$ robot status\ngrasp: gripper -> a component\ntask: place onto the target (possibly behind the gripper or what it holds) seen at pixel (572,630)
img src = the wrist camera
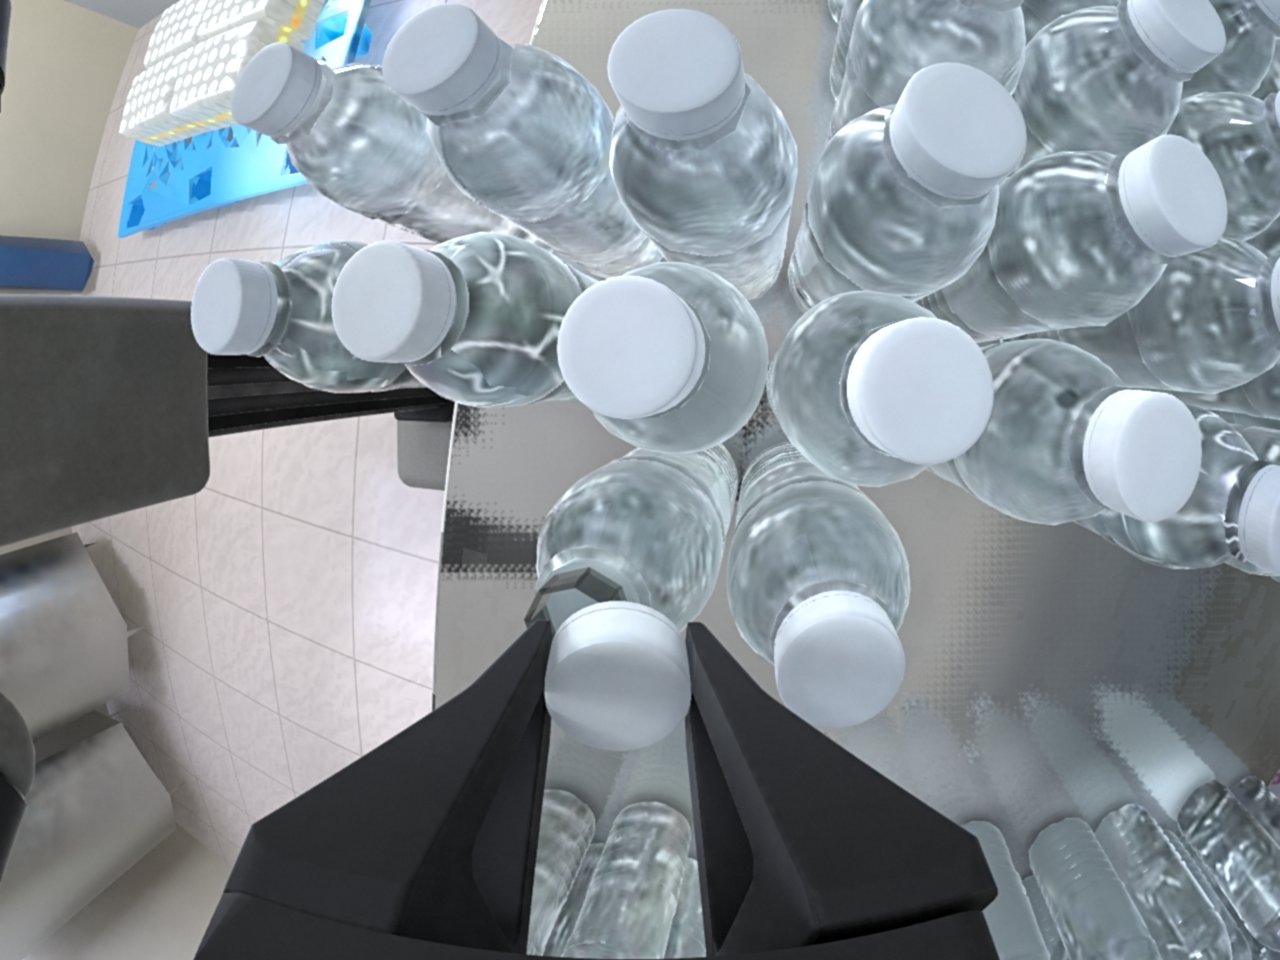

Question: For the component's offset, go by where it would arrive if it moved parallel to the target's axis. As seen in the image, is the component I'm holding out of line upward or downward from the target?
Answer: downward

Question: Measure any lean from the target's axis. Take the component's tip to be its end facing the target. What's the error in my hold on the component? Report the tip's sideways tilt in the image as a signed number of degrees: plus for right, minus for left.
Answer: -13°

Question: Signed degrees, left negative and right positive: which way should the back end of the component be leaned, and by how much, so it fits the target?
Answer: -13°

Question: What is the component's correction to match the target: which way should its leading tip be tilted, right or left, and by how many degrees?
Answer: Right, 13 degrees

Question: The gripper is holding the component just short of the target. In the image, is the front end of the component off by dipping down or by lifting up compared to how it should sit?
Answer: up

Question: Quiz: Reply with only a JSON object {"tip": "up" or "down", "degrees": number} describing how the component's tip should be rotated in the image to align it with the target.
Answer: {"tip": "down", "degrees": 8}

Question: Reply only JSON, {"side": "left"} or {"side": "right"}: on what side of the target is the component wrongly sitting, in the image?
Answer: {"side": "right"}

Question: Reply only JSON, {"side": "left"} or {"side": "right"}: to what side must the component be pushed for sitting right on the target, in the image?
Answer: {"side": "left"}

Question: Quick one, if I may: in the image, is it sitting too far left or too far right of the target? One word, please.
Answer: right
